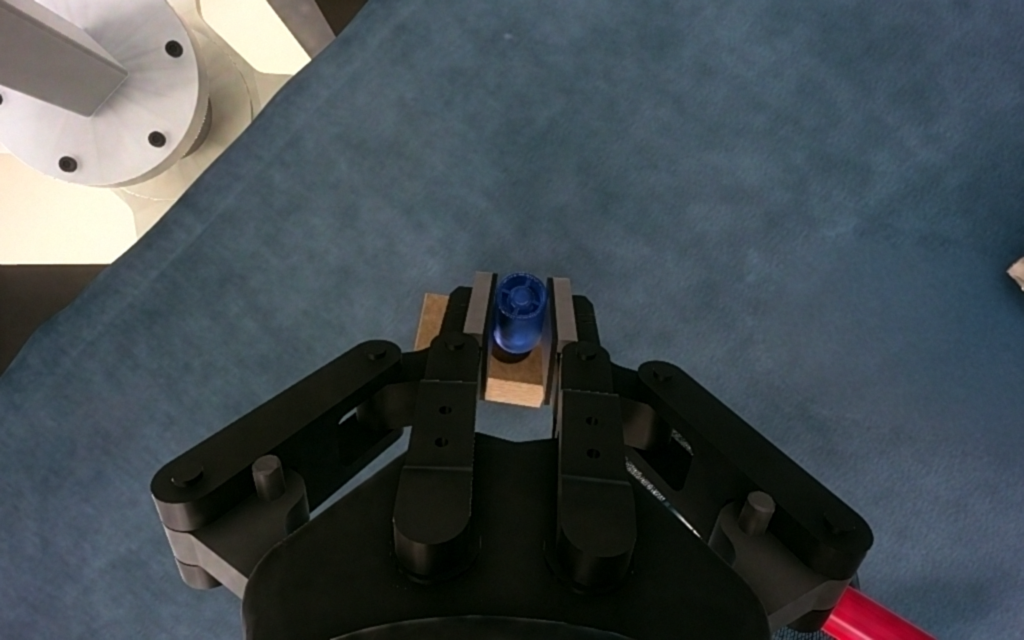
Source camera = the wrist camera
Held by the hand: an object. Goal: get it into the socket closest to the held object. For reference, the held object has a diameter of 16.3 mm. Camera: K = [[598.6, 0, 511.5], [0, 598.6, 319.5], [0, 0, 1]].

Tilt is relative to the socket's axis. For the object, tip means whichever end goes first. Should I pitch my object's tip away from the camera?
Yes.
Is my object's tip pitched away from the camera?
No.
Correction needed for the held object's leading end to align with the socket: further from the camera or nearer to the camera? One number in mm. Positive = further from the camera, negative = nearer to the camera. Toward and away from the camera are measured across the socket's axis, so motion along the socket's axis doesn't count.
1.5
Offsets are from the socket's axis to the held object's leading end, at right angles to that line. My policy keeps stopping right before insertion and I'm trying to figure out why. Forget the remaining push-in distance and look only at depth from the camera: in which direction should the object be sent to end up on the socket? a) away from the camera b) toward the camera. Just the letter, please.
a
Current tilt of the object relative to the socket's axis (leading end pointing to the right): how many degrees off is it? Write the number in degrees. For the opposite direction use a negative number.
0.6
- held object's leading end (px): (517, 330)
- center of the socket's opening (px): (510, 340)
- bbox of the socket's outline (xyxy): [486, 318, 533, 363]
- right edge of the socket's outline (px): (533, 343)
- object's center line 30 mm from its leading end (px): (521, 295)
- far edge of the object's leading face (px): (520, 308)
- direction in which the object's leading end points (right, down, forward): [-0.03, 0.36, 0.93]
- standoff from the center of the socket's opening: 17.3 mm
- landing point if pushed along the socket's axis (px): (515, 345)
